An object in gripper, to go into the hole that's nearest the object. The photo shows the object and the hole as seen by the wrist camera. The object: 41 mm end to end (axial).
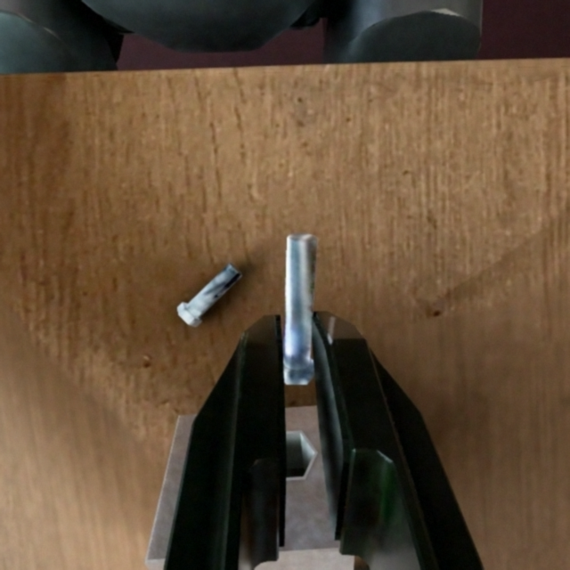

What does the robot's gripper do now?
Swing the object's tail end 7° left and 12° closer to the camera, pivoting on its leading end. Move the object 4.7 mm left and 2.6 mm closer to the camera. Then guide it straight in.
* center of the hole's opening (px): (288, 454)
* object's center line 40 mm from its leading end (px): (303, 239)
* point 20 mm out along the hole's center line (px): (284, 417)
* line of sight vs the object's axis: 55°
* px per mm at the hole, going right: 3.0
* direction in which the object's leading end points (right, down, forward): [-0.03, 0.92, 0.39]
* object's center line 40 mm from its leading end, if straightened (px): (285, 254)
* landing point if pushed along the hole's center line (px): (302, 445)
